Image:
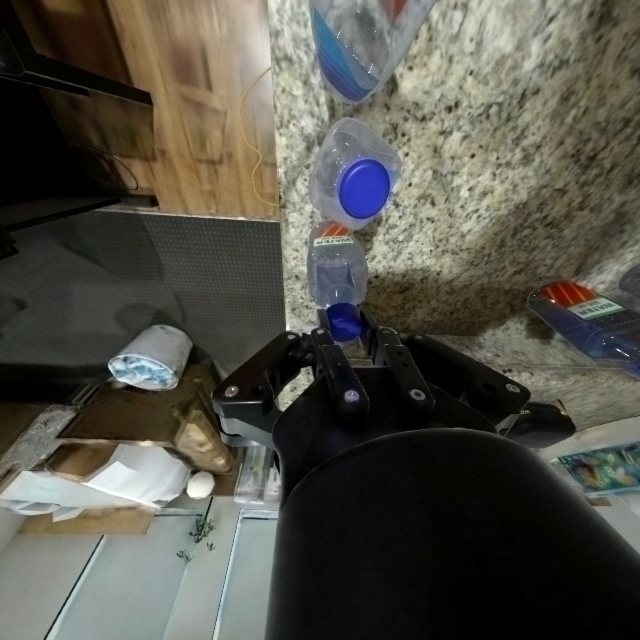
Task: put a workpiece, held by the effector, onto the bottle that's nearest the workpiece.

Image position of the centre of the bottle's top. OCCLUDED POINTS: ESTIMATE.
[342, 307]
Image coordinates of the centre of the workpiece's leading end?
[341, 316]
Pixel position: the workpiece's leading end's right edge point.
[359, 313]
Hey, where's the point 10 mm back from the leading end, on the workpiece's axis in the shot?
[342, 324]
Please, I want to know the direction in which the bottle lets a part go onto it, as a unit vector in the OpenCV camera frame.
[-0.01, -0.65, 0.76]
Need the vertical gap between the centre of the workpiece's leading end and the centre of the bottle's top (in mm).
12
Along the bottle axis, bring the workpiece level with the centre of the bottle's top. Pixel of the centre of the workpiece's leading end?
[340, 308]
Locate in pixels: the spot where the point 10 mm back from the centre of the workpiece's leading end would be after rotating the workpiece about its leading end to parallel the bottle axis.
[342, 323]
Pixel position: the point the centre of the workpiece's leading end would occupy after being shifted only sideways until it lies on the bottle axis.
[343, 315]
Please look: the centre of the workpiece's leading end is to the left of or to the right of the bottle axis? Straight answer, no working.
left
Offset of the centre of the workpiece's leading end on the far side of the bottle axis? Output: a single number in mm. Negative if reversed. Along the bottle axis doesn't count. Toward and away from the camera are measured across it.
0
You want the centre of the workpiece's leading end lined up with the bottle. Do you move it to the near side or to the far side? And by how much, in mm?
0 mm
